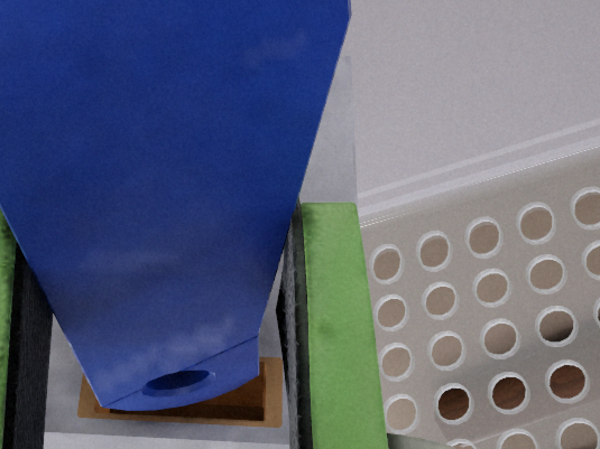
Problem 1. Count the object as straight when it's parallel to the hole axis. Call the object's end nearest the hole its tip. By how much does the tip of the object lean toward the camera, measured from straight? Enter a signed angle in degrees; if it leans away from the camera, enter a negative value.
-8°
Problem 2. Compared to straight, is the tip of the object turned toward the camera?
No
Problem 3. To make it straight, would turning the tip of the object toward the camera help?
Yes
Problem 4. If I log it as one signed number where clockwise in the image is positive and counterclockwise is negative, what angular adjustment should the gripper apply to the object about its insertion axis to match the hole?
14°
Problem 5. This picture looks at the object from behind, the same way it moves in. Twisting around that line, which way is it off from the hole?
Counterclockwise.
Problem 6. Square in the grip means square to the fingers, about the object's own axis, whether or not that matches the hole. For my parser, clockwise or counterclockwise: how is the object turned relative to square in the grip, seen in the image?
counterclockwise
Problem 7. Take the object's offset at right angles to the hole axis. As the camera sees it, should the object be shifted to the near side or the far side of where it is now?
the far side
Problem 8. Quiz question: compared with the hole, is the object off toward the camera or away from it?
Toward it
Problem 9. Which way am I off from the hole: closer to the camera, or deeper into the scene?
Closer to the camera.
